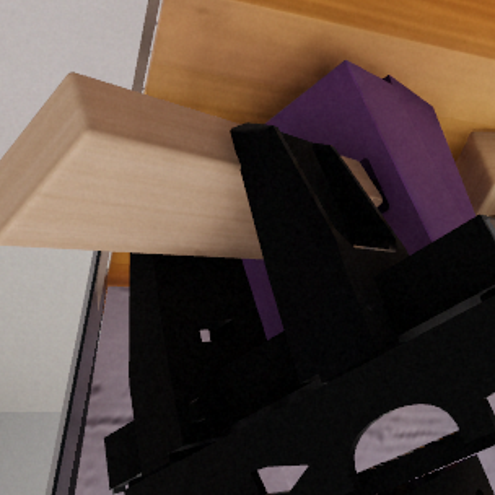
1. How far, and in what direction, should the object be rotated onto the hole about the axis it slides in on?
9 degrees clockwise
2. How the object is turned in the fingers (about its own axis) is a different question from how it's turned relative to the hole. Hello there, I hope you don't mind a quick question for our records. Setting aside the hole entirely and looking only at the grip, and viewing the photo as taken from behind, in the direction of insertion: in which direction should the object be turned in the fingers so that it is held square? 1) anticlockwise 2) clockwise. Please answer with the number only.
2
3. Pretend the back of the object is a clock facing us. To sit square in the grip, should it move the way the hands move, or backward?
It should move the way the hands move, 8°.
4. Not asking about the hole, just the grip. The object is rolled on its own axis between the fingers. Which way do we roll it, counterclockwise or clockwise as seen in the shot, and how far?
Clockwise, 8°
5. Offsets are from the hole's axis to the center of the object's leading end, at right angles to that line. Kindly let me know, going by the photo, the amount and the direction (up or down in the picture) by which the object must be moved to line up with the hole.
Up, 0.9 mm
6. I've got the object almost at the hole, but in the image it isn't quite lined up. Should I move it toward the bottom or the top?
top
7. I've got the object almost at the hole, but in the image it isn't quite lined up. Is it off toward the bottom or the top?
bottom
